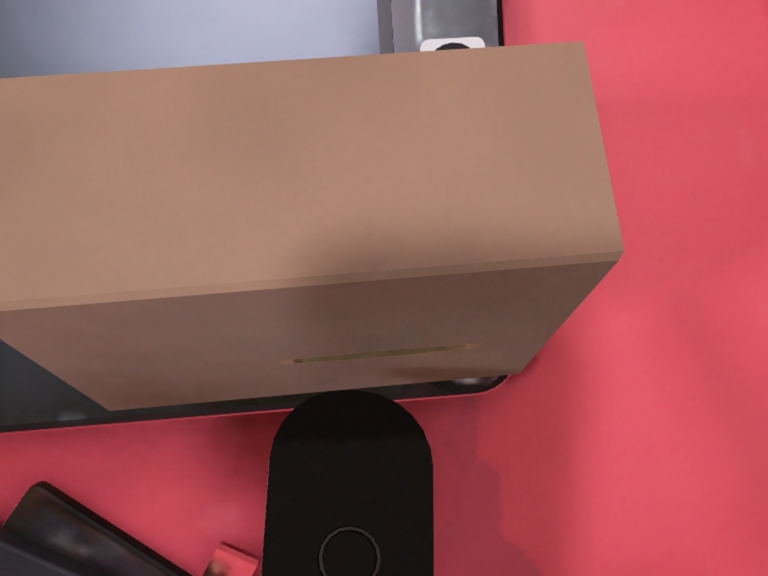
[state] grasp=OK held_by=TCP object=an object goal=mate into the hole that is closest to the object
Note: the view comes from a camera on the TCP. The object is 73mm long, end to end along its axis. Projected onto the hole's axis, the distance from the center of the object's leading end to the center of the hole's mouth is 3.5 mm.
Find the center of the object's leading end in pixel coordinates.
[354, 391]
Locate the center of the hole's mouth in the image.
[380, 354]
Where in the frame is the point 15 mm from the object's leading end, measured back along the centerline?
[349, 531]
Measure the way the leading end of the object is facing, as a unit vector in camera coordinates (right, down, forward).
[0.02, -0.92, 0.40]
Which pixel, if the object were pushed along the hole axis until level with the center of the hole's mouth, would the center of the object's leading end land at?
[351, 360]
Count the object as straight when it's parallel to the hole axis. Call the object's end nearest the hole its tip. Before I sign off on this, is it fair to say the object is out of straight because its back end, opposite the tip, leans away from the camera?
No
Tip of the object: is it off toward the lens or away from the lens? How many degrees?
Away from the lens, 6°
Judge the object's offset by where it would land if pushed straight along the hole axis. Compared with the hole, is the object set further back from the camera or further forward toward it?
Further back
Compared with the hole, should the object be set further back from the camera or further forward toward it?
Further forward
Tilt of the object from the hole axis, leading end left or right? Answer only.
right
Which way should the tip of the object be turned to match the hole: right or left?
Left
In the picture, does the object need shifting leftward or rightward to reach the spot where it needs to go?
It needs shifting rightward.
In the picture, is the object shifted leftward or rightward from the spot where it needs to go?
It's shifted leftward.
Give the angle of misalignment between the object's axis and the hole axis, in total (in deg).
9°
